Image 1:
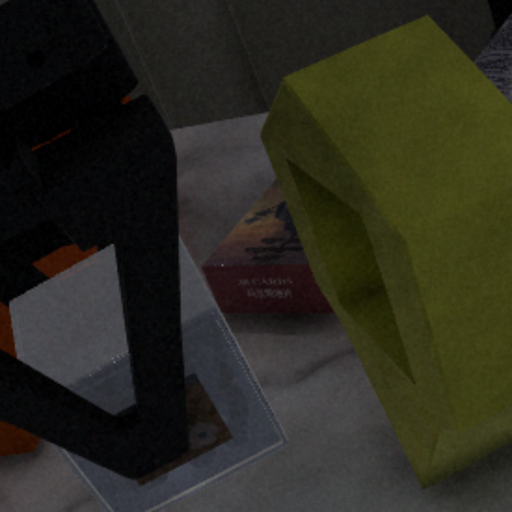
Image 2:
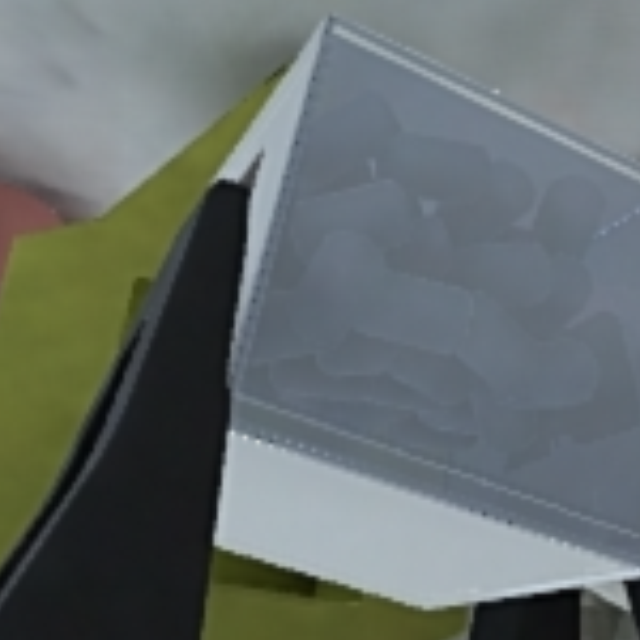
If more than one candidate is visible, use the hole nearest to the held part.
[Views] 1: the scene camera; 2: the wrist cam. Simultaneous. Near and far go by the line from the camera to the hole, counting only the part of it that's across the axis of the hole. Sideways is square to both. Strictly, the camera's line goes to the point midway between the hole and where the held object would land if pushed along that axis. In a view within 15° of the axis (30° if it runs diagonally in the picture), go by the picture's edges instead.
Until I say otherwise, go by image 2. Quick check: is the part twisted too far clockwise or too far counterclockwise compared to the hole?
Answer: clockwise
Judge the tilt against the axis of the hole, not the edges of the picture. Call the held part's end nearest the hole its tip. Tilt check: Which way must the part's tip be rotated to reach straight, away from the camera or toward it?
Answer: The tip must be rotated 5° away from the camera.
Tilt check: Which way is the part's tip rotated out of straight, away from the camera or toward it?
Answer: The tip is rotated 5° toward the camera.
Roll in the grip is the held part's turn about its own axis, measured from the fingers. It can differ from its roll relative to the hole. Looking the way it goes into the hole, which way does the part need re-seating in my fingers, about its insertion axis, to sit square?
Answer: Counterclockwise
